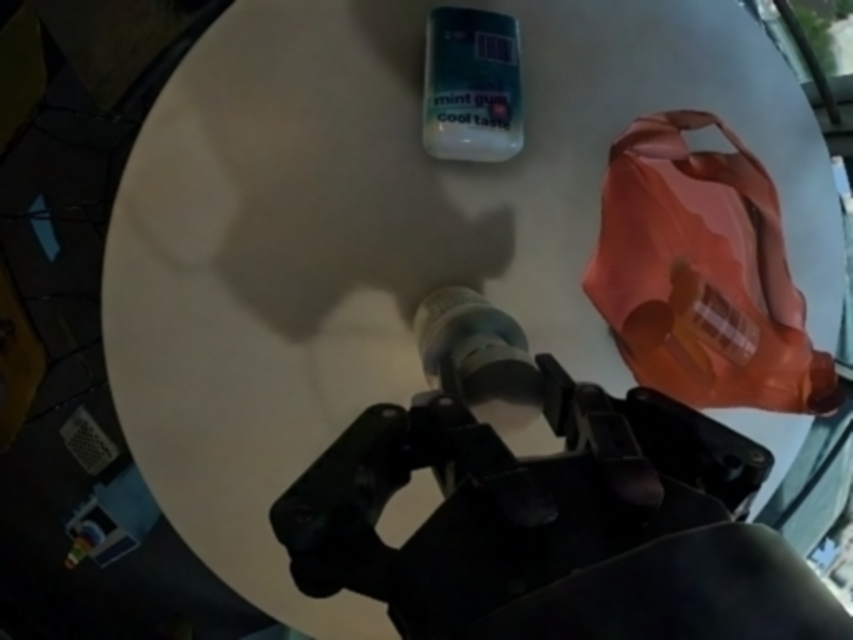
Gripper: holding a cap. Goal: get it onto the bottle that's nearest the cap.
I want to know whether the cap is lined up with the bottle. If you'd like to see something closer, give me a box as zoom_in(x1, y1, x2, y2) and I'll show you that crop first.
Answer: zoom_in(400, 280, 570, 450)
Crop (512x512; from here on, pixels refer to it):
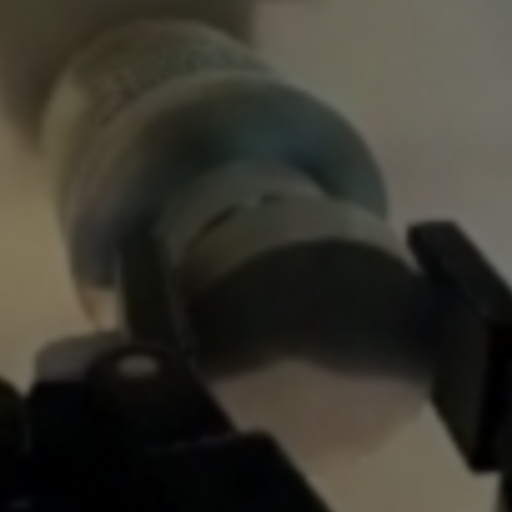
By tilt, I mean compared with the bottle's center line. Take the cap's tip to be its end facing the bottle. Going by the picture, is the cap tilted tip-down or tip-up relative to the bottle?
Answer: tip-up
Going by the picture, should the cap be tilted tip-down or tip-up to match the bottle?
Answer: tip-down
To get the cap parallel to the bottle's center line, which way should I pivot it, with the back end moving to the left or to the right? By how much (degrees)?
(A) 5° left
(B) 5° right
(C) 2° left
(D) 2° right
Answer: B
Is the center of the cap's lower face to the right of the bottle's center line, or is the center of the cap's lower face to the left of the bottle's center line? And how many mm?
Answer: 1.1 mm right
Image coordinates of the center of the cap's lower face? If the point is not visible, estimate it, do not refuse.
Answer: (292, 319)
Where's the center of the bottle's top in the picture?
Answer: (272, 292)
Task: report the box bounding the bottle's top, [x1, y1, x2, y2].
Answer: [170, 193, 368, 384]
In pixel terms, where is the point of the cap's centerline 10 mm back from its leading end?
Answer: (306, 355)
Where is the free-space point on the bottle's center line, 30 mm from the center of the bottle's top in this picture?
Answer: (336, 380)
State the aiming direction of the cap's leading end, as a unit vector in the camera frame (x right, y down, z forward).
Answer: [-0.03, -0.35, 0.94]
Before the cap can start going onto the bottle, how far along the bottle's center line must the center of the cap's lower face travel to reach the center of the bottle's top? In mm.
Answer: 7.2 mm
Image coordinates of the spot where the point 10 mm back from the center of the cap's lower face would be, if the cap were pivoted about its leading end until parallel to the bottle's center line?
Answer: (312, 347)
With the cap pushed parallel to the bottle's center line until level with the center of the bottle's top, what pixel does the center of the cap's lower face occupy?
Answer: (278, 300)
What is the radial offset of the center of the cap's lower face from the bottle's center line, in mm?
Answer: 1.8
